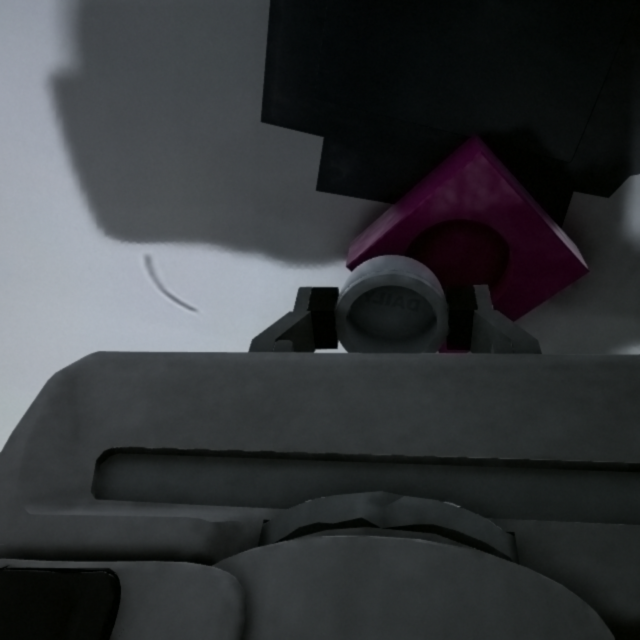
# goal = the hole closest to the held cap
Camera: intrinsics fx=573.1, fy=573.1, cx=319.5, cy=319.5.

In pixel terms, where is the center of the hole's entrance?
(456, 270)

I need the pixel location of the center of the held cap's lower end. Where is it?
(391, 298)

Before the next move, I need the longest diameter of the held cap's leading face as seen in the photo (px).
99 px

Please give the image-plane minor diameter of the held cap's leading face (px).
85 px

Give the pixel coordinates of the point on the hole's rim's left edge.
(401, 272)

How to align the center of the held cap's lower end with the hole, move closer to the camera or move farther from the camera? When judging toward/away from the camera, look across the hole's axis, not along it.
closer

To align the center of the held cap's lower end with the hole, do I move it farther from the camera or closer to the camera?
closer

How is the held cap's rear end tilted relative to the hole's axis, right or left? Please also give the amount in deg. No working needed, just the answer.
right, 1.2°

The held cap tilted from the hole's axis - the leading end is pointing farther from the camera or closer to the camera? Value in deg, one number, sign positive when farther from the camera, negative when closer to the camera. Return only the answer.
+0.7
